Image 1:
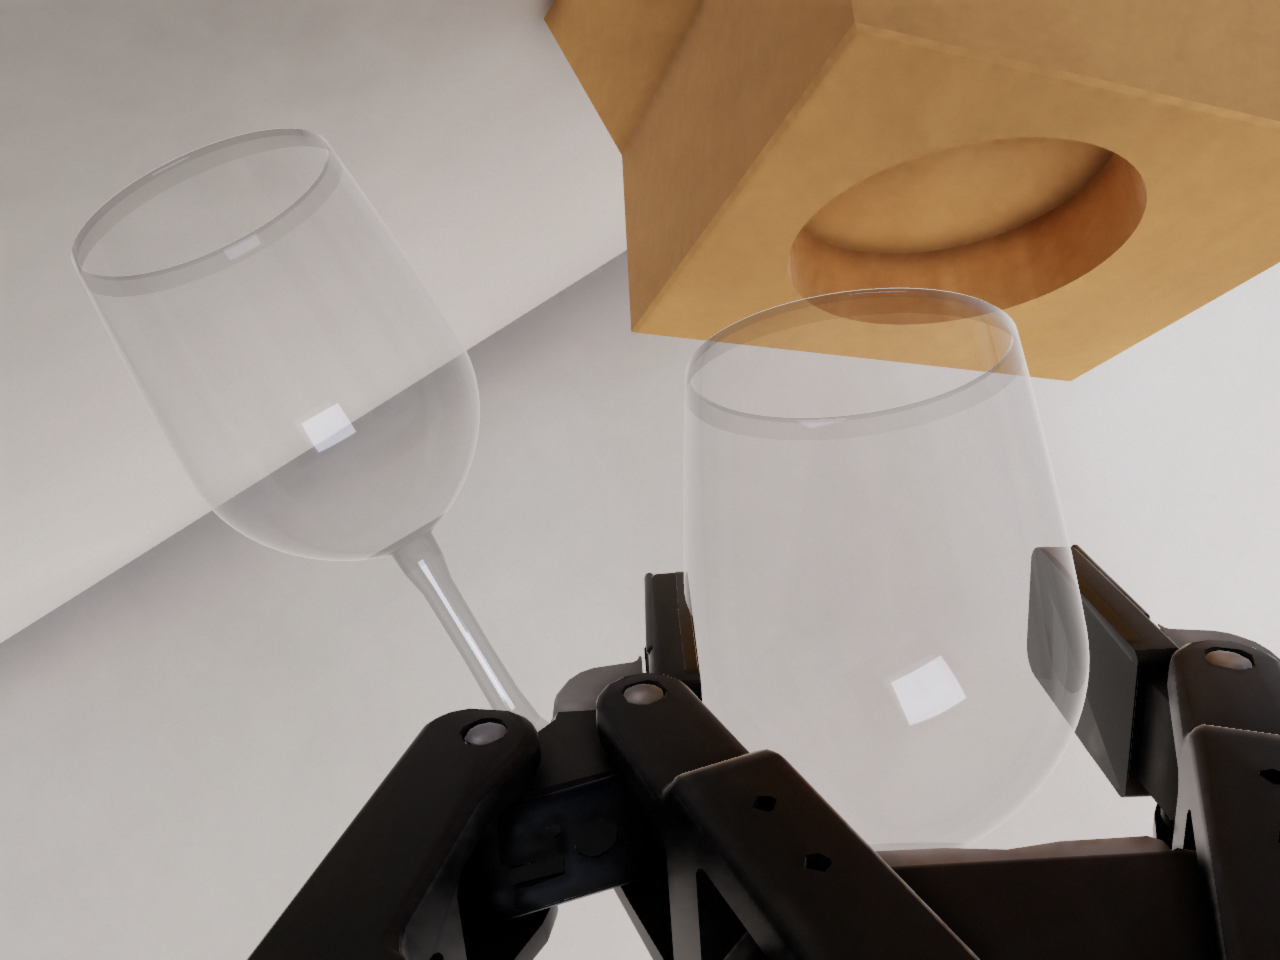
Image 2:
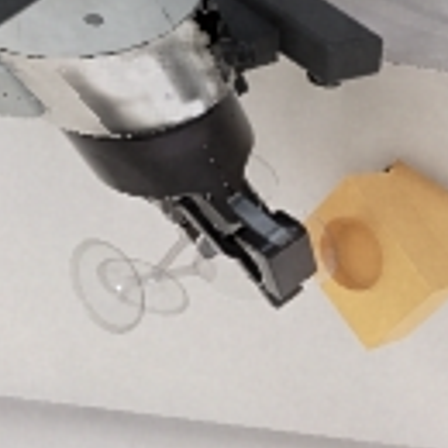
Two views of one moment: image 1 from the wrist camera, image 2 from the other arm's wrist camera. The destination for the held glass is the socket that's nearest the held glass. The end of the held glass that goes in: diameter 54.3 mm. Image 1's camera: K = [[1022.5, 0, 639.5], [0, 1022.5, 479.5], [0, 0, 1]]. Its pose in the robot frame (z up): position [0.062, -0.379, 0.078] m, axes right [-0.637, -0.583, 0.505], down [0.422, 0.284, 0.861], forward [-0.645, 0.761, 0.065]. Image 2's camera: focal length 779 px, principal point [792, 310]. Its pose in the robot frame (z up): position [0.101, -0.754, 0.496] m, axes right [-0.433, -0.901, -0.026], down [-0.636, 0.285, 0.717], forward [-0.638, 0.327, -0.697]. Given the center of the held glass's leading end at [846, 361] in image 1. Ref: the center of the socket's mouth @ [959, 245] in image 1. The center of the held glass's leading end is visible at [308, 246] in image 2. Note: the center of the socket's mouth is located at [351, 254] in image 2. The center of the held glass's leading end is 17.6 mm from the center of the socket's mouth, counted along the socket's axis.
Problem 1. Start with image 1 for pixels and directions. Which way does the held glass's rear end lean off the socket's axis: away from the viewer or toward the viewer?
Away

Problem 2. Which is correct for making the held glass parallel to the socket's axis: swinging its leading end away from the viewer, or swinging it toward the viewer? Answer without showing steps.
Away

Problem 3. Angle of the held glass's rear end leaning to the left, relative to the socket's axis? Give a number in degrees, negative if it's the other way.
0.7
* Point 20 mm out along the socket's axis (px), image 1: [978, 357]
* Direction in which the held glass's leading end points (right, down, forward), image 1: [-0.05, -0.96, 0.29]
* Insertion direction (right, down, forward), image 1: [-0.05, -0.95, 0.32]
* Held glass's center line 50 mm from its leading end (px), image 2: [241, 260]
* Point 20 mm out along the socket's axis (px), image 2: [328, 258]
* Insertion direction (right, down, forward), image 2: [0.27, -0.22, 0.94]
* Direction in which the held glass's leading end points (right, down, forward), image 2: [0.29, -0.24, 0.93]
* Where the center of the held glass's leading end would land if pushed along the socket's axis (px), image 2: [329, 243]
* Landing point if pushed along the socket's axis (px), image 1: [834, 265]
